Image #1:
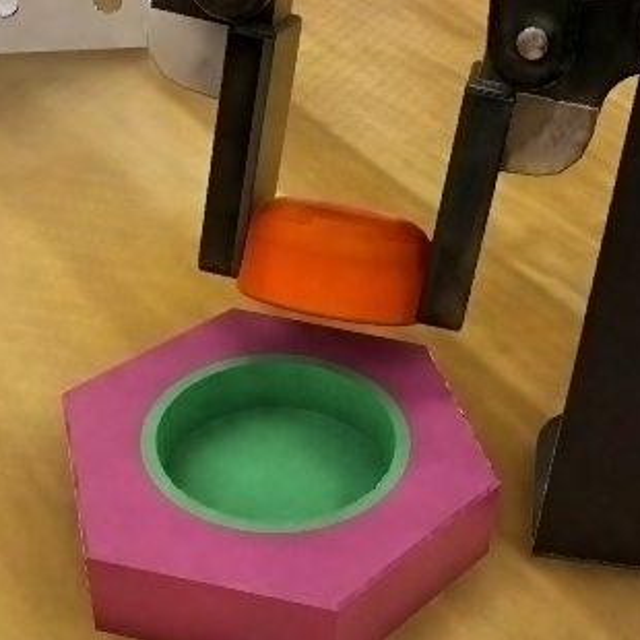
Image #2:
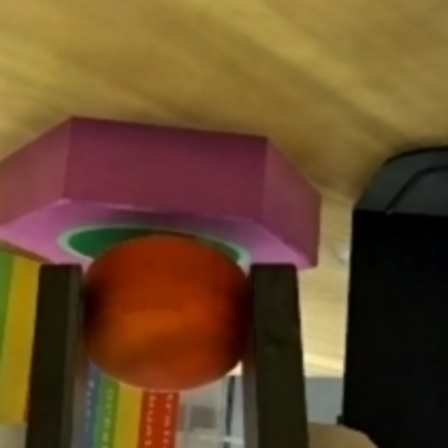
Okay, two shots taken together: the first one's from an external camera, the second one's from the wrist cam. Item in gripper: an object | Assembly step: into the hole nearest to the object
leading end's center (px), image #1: (329, 304)
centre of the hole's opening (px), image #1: (277, 435)
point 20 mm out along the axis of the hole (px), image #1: (279, 327)
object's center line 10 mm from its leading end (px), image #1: (340, 241)
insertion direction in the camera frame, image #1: [-0.11, 0.77, 0.63]
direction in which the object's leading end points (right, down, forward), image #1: [-0.19, 0.96, 0.20]
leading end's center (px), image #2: (165, 288)
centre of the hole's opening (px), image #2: (153, 251)
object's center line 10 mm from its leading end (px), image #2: (163, 334)
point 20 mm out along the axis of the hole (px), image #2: (144, 348)
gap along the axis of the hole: 11.1 mm
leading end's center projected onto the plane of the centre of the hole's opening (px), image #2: (171, 228)
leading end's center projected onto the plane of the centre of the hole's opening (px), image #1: (327, 361)

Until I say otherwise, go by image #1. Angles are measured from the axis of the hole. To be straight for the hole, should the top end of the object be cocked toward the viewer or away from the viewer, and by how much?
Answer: Toward the viewer, 27°

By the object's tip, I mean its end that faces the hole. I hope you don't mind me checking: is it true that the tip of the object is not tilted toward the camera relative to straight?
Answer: No

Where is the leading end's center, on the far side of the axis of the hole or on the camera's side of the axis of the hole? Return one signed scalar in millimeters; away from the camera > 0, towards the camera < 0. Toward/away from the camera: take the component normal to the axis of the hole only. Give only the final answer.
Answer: 18.3

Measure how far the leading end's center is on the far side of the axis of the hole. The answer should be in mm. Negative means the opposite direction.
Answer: 18.3

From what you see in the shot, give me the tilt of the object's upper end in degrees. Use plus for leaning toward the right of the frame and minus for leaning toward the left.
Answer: 8°

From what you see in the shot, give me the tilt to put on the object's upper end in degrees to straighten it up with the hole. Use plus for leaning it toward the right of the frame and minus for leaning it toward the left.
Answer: -8°
